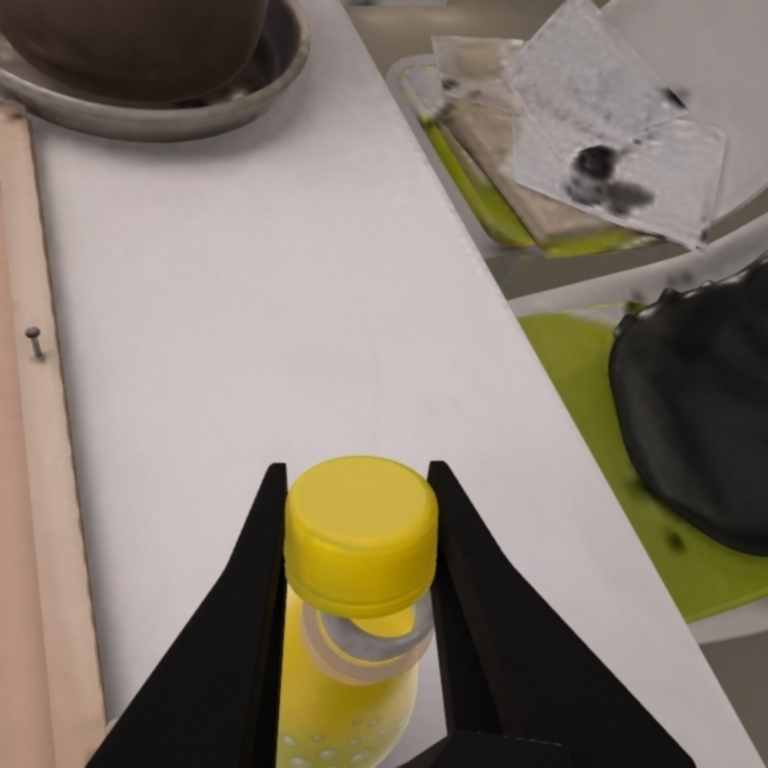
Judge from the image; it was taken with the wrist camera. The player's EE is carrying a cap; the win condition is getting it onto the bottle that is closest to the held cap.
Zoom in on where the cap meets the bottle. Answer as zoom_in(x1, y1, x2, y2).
zoom_in(200, 390, 520, 710)
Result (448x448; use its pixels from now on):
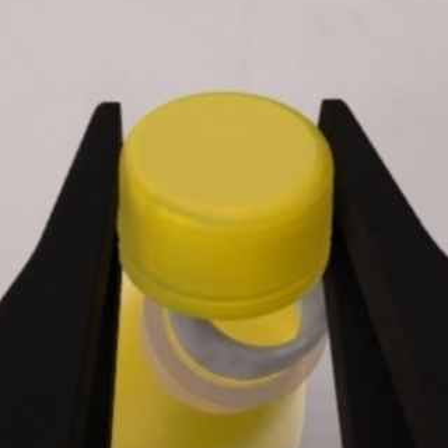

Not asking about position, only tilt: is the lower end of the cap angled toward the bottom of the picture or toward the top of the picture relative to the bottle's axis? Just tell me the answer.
Down

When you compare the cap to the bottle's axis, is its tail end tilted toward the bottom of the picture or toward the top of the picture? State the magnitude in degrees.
Up, 26°

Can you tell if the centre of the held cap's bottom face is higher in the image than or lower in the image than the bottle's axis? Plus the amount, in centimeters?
0.0 cm

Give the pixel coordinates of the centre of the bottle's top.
(259, 276)

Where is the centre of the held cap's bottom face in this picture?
(223, 243)

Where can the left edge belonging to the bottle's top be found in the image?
(179, 269)

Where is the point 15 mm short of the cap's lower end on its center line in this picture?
(227, 162)

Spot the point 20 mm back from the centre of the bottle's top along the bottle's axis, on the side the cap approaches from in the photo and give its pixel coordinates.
(293, 230)

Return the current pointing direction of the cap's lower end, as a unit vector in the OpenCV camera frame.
[-0.05, 0.87, 0.48]

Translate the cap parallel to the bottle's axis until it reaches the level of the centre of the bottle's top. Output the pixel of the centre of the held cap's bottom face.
(207, 270)

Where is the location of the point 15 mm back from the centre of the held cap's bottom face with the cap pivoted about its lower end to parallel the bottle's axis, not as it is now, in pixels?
(246, 204)
